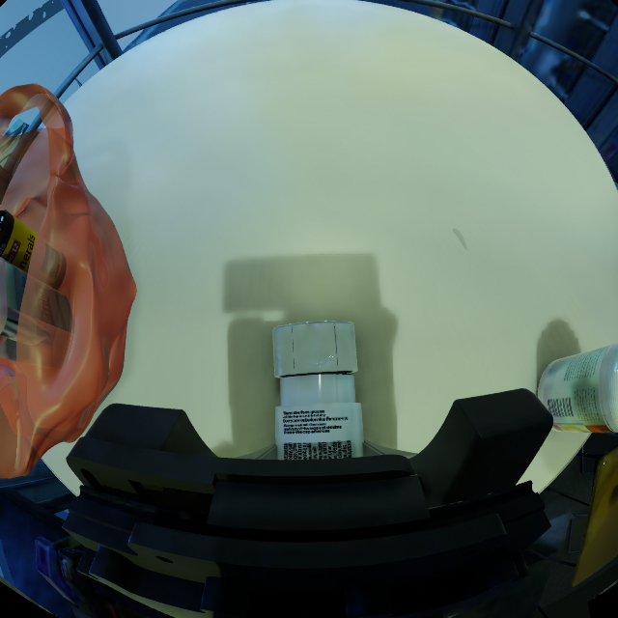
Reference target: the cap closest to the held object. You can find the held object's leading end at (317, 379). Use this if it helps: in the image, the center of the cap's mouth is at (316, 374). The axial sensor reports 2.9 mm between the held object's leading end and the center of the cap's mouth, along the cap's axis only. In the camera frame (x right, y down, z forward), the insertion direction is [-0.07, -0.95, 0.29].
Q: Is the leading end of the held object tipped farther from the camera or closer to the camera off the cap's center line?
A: farther
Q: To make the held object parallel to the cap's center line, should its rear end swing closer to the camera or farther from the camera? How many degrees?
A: farther, 8.5°
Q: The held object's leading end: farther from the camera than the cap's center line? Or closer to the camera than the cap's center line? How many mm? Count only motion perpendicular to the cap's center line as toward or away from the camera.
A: Hard to tell from this view: probably between 5 mm closer and 25 mm farther. I'd look again from closer, or from another side.
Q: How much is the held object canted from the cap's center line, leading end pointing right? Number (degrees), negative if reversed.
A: 1.5
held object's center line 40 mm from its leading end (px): (320, 452)
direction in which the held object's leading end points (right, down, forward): [-0.03, -0.90, 0.43]
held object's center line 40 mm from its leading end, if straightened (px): (322, 451)
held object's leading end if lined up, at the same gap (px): (316, 379)
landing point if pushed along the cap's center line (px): (316, 374)
